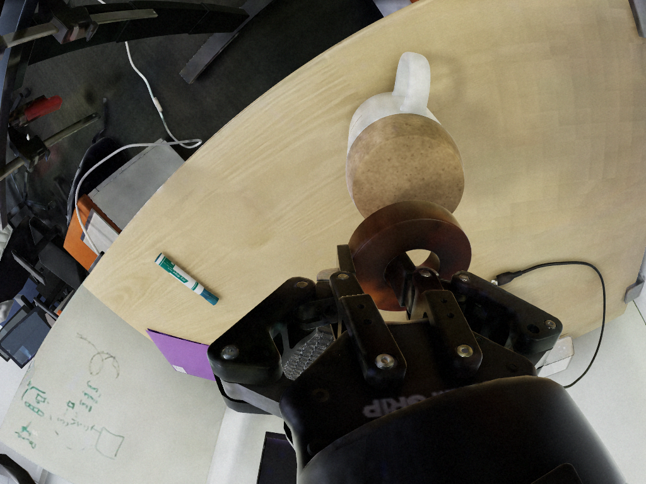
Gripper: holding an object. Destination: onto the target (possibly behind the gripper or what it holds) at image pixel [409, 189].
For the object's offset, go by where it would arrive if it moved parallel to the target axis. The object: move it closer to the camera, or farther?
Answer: Closer

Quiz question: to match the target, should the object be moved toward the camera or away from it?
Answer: Toward it

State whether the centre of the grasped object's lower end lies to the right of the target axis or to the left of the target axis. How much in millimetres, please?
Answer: Left, 10.4 mm

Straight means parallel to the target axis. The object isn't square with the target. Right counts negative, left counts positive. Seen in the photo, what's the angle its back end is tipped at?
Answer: -8°

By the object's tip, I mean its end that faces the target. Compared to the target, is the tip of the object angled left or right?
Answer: Left.

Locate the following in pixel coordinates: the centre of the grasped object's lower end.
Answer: [405, 251]

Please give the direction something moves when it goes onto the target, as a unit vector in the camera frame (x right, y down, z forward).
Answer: [0.12, -0.64, 0.76]

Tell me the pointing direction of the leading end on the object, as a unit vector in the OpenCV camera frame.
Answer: [-0.01, -0.63, 0.78]

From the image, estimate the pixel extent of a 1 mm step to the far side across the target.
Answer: 1.3

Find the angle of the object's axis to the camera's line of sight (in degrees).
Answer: 44 deg

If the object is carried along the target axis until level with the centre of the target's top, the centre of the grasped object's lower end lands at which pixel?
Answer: [401, 224]
